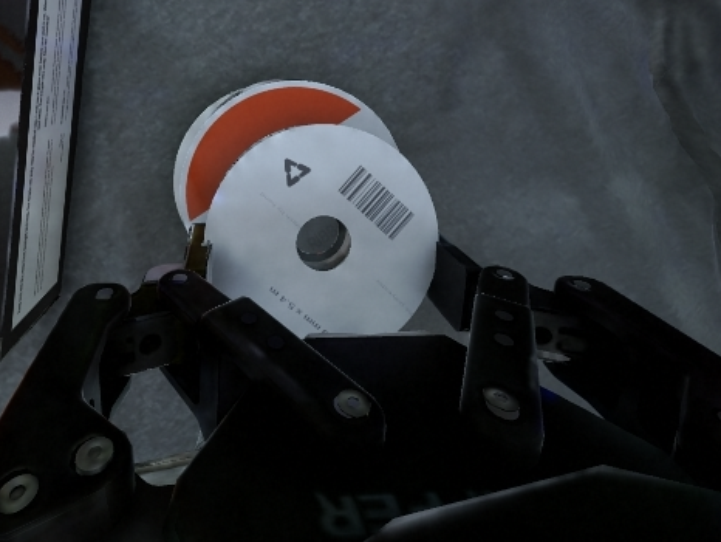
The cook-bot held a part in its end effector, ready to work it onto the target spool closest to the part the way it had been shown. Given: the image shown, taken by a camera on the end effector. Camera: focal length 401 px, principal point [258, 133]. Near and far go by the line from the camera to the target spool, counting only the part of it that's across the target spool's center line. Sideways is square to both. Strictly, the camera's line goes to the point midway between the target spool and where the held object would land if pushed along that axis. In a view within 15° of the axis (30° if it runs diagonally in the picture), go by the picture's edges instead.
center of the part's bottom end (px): [313, 229]
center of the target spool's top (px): [293, 195]
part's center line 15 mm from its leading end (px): [322, 239]
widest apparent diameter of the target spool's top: 227 px
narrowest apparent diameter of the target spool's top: 217 px
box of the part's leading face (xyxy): [209, 125, 414, 332]
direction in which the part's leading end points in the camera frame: [-0.07, -0.01, 1.00]
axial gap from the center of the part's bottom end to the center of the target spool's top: 17.7 mm
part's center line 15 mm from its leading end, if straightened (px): [321, 245]
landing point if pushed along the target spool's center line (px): [306, 213]
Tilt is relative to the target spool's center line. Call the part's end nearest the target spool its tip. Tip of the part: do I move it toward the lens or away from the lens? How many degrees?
Toward the lens, 7°
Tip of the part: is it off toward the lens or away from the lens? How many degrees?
Away from the lens, 7°
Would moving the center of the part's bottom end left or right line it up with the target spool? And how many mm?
left, 1.9 mm
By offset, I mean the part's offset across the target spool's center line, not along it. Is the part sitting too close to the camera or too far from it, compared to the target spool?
Too far
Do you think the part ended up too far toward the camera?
No
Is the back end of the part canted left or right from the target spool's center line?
right
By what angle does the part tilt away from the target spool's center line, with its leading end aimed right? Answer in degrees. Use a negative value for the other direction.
-5
